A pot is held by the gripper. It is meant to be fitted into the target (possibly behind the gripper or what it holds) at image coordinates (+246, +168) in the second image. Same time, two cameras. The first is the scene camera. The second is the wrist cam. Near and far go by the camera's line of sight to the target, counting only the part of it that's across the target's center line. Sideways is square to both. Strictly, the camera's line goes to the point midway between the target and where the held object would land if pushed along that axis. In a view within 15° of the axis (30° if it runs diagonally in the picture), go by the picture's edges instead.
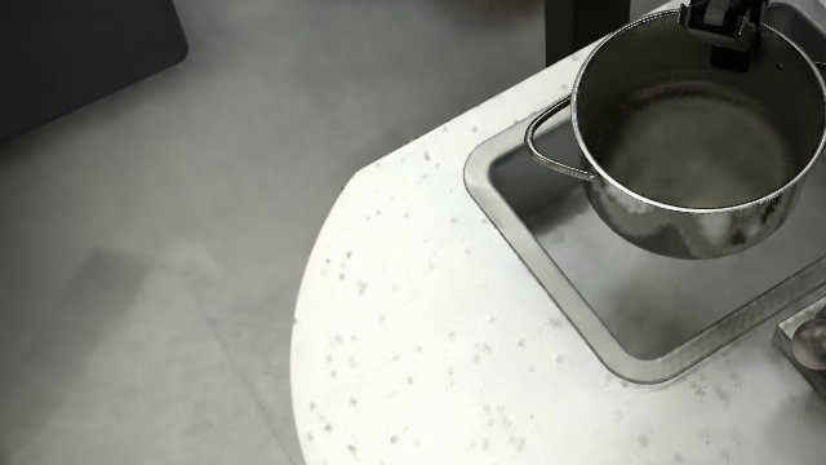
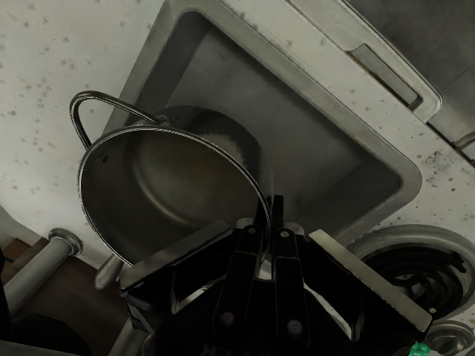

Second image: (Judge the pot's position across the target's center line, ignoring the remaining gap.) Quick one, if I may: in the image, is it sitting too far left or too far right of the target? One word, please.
left

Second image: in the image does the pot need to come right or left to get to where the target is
right
